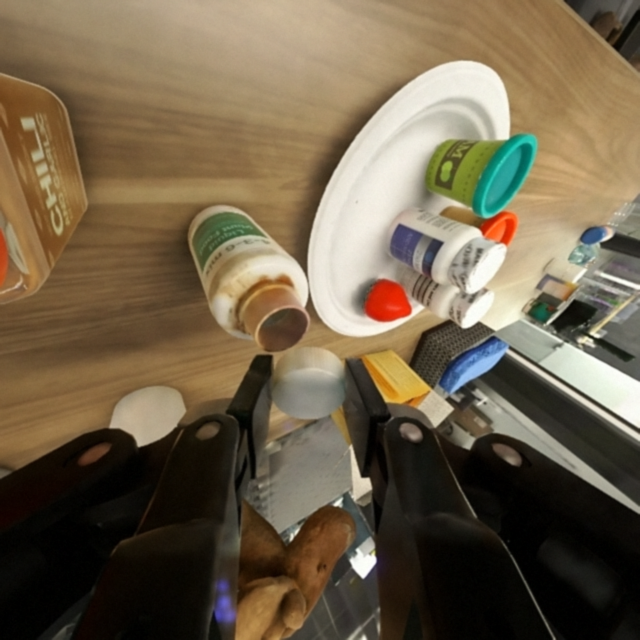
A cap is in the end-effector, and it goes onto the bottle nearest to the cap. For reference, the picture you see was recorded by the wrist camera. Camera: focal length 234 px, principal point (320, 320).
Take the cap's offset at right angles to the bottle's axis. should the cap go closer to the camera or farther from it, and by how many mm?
closer to the camera, 16 mm

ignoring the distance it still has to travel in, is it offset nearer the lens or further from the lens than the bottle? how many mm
further from the lens, 16 mm

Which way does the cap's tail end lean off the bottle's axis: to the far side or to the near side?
Near side

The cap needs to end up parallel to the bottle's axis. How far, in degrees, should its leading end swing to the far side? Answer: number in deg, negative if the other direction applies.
-18

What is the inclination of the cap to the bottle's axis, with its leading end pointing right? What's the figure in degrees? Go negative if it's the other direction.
23

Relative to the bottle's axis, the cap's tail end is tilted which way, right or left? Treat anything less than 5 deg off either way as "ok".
Left
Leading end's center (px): (309, 372)
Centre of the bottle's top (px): (283, 330)
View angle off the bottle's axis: 46 deg
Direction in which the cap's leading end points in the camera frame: [-0.04, -0.54, 0.84]
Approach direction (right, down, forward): [-0.50, -0.58, 0.65]
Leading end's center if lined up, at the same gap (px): (297, 350)
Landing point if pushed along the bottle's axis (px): (296, 353)
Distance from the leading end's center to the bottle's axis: 16 mm
